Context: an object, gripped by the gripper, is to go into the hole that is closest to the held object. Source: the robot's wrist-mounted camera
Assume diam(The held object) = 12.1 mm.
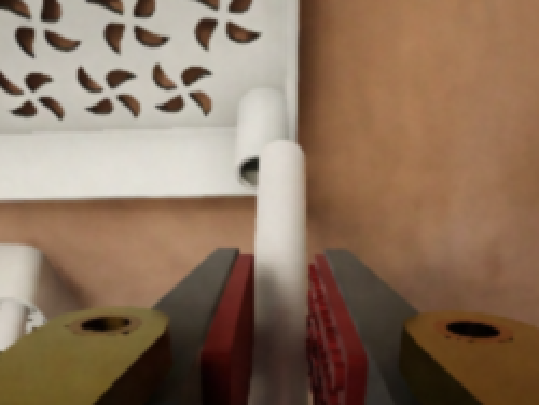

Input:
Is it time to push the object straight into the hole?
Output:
No. Swing the object's back end 9° further from the camera, pivoting on its leading end. Shift the object 5.3 mm to the left and 10.0 mm further from the camera. Then guide it straight in.
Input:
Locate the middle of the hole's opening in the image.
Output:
[262, 173]
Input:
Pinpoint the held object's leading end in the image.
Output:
[282, 159]
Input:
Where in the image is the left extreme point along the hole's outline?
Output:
[240, 173]
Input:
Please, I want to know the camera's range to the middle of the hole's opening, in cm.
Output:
16.1 cm
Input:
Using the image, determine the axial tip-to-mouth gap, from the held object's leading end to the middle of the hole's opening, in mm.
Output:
3.7
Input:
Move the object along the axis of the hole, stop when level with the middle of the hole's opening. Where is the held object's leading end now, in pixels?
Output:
[282, 148]
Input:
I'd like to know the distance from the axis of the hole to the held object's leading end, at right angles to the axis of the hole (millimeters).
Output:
11.3
